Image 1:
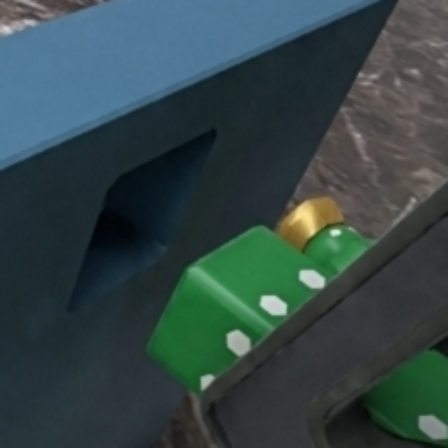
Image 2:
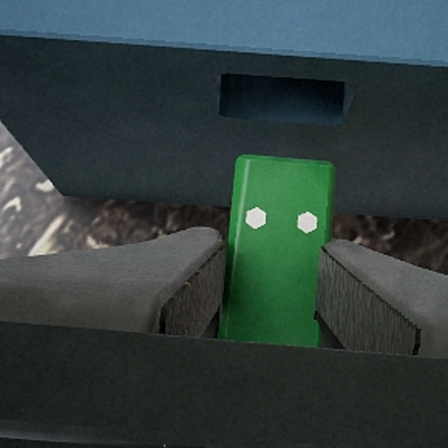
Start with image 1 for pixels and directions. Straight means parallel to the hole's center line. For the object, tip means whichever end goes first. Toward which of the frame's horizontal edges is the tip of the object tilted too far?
Toward the top edge

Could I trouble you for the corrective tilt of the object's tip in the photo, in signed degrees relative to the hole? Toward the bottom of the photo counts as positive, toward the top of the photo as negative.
+2.3°

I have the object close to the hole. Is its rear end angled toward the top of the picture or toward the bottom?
Bottom

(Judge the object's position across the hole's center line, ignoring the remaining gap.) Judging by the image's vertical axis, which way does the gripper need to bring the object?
Up

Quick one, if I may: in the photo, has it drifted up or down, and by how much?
Down, 1.9 mm

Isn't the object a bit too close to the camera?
No

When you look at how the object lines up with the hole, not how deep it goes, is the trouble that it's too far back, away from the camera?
Yes
